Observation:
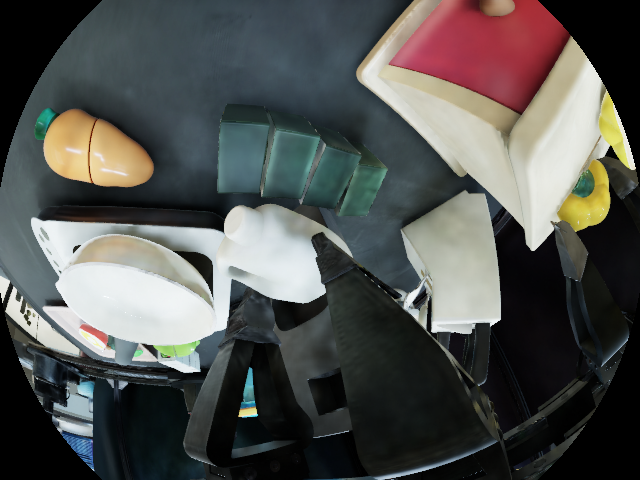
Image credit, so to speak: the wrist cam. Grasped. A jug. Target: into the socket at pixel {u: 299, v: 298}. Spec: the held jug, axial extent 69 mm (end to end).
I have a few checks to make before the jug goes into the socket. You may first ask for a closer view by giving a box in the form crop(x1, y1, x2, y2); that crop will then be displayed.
crop(190, 110, 440, 360)
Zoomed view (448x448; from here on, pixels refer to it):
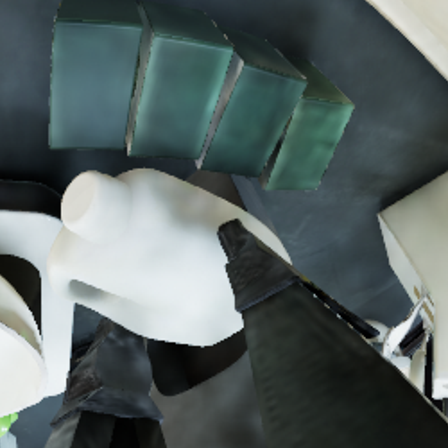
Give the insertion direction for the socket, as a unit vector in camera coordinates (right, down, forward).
[0.55, 0.42, 0.72]
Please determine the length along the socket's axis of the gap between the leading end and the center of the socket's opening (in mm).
3
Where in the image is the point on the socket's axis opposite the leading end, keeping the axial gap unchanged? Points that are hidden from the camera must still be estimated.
[190, 336]
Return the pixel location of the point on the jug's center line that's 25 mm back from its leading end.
[187, 270]
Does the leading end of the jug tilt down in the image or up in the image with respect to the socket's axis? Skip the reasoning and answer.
up
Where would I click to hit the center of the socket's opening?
[196, 338]
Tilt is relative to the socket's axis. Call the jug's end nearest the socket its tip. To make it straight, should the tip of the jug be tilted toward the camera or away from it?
The tip should be tilted 9° toward the camera.
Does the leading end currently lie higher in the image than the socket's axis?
yes
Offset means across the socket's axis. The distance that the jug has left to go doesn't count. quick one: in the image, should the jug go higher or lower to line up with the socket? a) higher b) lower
b
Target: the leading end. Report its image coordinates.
[232, 287]
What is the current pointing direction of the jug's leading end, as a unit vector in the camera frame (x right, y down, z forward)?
[0.48, 0.29, 0.83]
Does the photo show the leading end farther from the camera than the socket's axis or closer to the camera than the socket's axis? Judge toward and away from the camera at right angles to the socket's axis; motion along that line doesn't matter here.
closer
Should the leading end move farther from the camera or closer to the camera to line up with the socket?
farther
